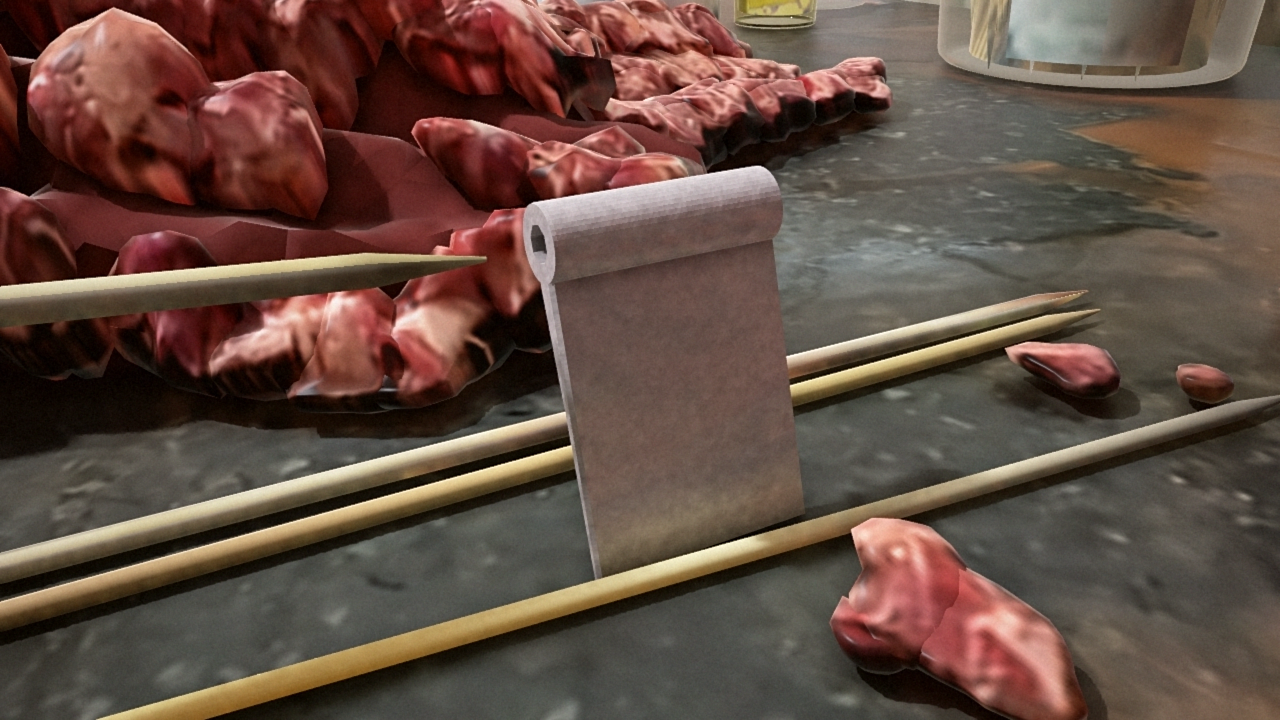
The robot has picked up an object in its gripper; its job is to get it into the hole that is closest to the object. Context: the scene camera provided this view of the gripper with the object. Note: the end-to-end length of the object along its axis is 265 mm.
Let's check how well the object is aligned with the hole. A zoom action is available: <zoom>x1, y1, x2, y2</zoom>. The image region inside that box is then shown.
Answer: <zoom>280, 100, 640, 460</zoom>
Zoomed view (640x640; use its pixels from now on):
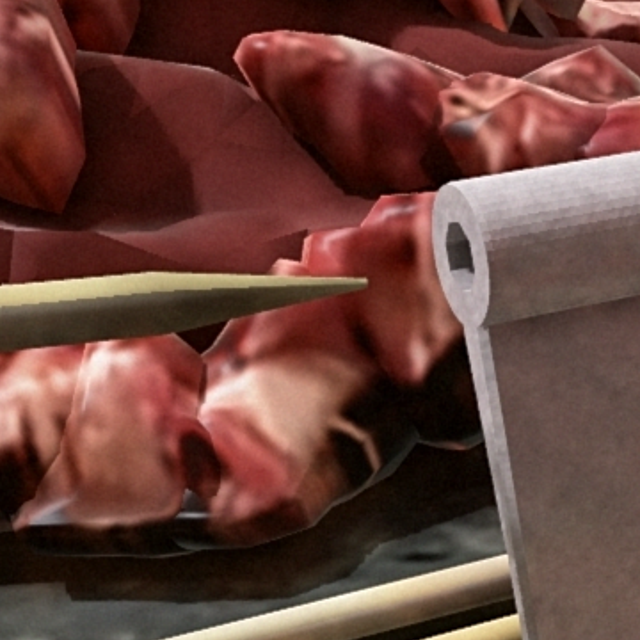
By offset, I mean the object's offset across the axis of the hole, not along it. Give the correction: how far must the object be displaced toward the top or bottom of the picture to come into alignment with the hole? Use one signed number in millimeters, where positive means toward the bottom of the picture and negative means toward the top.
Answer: -0.7 mm
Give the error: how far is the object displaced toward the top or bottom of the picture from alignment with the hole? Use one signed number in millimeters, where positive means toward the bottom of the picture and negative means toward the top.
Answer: +0.7 mm
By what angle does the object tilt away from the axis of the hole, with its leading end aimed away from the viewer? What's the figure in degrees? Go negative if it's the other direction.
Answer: -0.4
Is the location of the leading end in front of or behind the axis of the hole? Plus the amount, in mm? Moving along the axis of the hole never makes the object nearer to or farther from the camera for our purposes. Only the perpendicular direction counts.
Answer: behind, 1.6 mm
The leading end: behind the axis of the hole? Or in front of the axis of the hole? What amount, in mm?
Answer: behind, 1.6 mm
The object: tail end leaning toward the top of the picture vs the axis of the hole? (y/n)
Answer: yes
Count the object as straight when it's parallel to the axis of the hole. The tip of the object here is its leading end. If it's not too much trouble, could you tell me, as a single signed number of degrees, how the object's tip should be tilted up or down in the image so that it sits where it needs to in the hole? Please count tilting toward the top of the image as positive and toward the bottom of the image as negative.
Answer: +4.6°
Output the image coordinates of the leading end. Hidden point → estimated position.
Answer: [366, 283]
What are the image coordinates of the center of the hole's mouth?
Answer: [459, 256]
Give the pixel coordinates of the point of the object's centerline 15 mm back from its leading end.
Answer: [173, 302]
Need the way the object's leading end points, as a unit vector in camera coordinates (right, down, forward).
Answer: [0.90, -0.14, 0.42]
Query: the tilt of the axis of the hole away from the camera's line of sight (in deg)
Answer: 69.5°
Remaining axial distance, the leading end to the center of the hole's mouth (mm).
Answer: 7.5 mm
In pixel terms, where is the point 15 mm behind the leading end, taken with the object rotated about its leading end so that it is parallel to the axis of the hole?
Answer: [176, 318]
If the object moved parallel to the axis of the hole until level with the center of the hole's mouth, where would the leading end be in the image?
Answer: [454, 266]
